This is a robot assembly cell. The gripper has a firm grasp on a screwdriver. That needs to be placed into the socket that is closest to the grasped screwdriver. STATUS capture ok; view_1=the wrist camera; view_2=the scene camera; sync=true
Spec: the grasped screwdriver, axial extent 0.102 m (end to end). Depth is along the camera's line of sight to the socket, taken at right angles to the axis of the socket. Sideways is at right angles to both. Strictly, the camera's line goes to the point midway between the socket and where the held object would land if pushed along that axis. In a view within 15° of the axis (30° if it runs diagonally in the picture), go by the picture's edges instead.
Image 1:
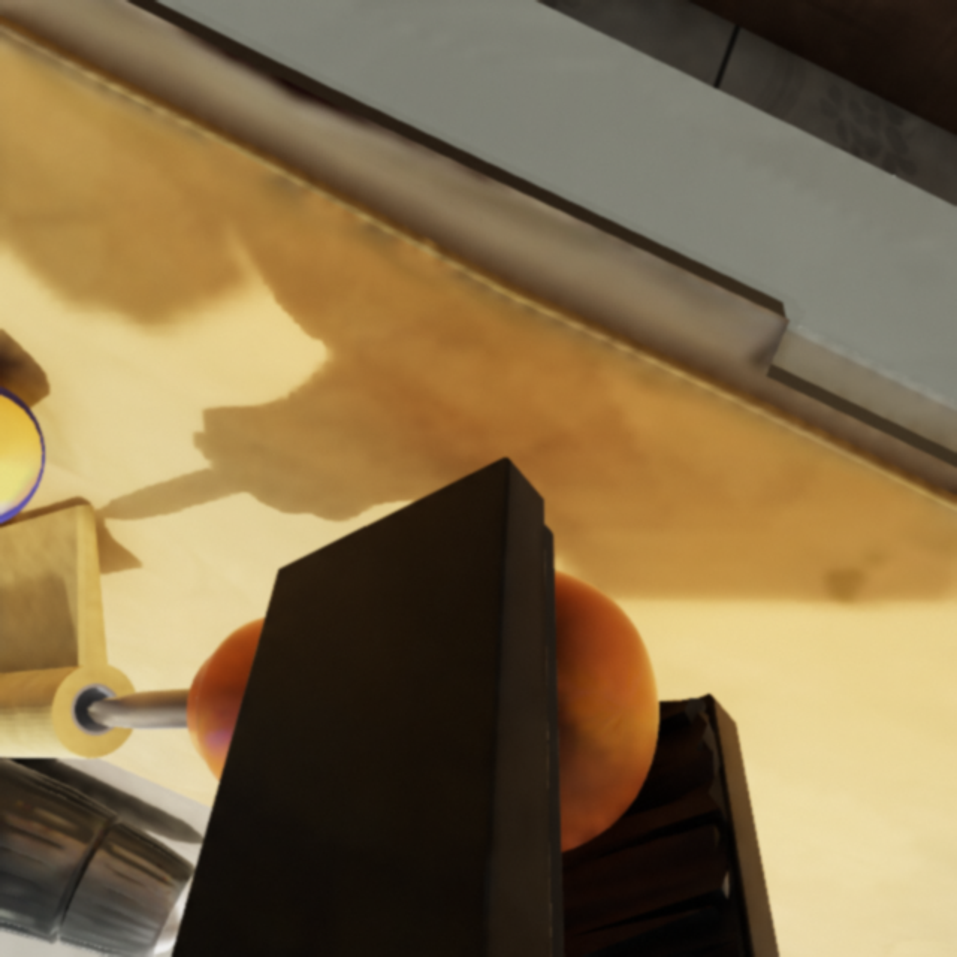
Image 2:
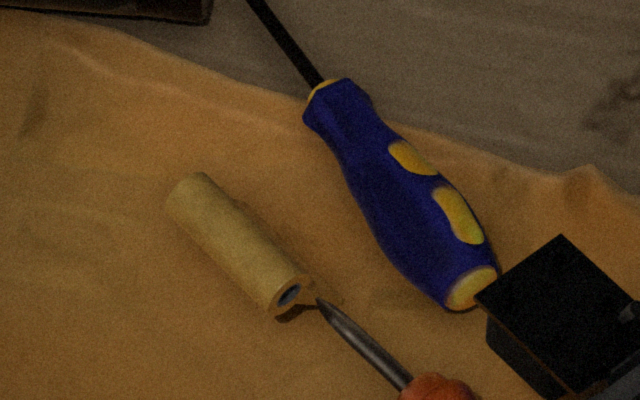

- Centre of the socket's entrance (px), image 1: (96, 710)
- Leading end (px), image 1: (89, 710)
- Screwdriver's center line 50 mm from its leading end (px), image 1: (286, 709)
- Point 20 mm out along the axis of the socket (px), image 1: (162, 707)
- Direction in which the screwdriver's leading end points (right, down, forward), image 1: [-0.74, 0.14, 0.65]
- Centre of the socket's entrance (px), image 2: (288, 295)
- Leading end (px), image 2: (316, 298)
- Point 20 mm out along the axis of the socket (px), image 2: (336, 342)
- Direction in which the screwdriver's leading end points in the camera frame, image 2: [-0.65, -0.63, 0.42]
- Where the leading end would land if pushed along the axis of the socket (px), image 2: (300, 281)
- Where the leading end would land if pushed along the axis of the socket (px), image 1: (68, 711)
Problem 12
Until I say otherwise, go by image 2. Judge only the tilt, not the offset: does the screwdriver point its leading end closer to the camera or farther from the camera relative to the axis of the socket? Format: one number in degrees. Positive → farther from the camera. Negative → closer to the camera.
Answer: 1
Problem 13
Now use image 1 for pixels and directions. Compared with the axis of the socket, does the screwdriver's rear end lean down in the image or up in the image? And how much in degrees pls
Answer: Down, 1°
